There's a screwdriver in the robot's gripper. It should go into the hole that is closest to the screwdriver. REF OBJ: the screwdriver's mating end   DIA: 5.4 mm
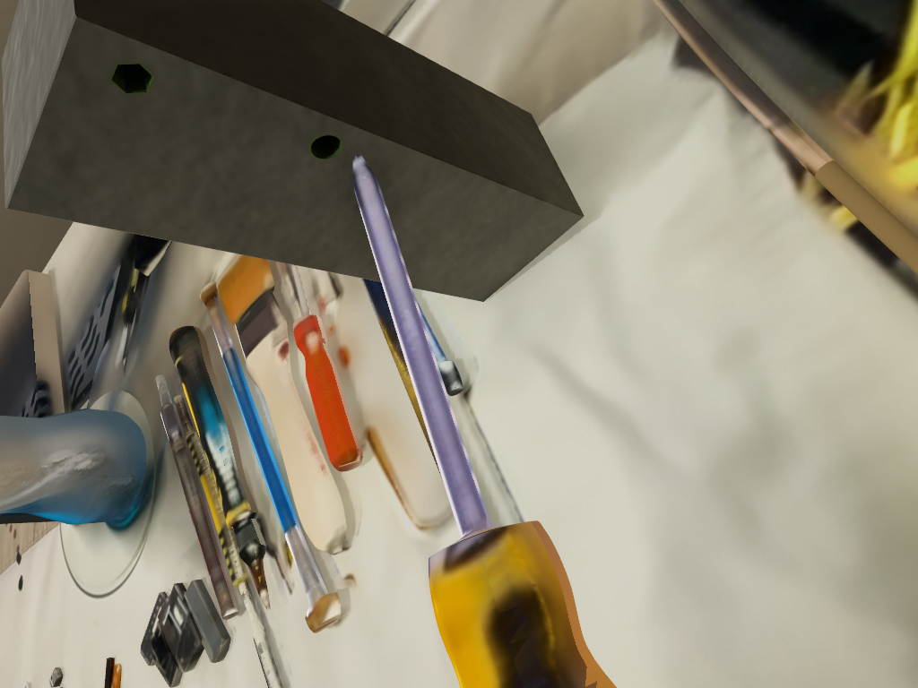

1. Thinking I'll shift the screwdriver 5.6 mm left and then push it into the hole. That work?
No. Tilt the screwdriver's rear end 2.5° closer to the camera, pivoting on its leading end. Then make that move, and guide it straight in.

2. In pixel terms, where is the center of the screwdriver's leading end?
[357, 158]

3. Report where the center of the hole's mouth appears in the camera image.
[326, 147]

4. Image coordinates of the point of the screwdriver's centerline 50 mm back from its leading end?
[424, 370]

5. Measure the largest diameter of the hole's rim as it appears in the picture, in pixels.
32 px

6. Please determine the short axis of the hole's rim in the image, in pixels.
23 px

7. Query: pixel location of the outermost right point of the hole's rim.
[341, 142]

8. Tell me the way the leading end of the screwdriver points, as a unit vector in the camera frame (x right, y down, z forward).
[-0.30, -0.87, 0.38]

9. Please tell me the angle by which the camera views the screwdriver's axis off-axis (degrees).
49.5°

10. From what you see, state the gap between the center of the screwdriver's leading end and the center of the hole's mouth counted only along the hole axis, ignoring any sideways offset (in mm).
5.8 mm

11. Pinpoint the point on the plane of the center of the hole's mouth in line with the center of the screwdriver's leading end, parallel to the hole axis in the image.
[351, 139]
